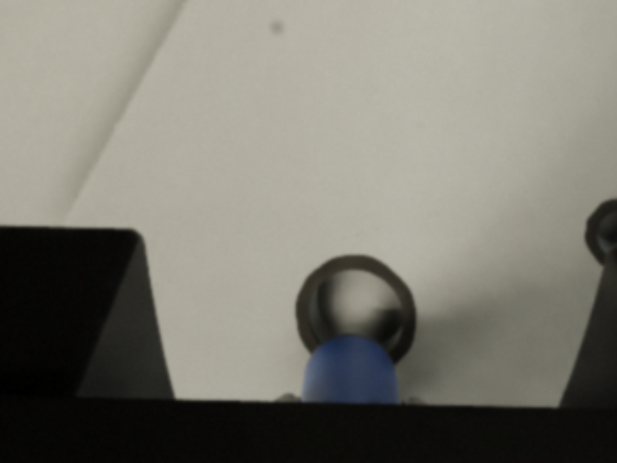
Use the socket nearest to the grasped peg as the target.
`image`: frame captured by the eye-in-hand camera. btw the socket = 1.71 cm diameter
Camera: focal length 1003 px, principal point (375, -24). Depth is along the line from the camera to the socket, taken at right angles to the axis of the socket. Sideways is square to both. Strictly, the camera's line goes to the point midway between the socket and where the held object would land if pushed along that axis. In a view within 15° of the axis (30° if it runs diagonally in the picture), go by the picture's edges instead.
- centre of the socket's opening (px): (355, 317)
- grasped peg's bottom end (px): (350, 379)
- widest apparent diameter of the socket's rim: 98 px
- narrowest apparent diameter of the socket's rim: 92 px
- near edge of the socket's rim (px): (372, 273)
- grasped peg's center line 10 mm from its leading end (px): (349, 399)
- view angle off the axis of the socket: 23°
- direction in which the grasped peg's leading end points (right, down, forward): [-0.02, 0.07, 1.00]
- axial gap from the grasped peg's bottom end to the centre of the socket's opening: 5.2 mm
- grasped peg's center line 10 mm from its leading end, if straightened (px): (340, 406)
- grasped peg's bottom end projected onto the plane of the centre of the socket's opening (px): (354, 366)
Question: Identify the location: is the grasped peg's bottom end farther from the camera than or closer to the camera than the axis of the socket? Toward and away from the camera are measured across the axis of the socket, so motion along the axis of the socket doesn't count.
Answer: farther
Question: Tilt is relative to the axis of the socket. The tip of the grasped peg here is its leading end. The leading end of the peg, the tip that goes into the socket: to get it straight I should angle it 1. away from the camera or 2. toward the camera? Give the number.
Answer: 2
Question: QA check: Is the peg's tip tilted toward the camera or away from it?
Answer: The tip is tilted 10° away from the camera.
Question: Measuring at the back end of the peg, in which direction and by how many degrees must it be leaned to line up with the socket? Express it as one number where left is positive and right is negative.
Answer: +6°
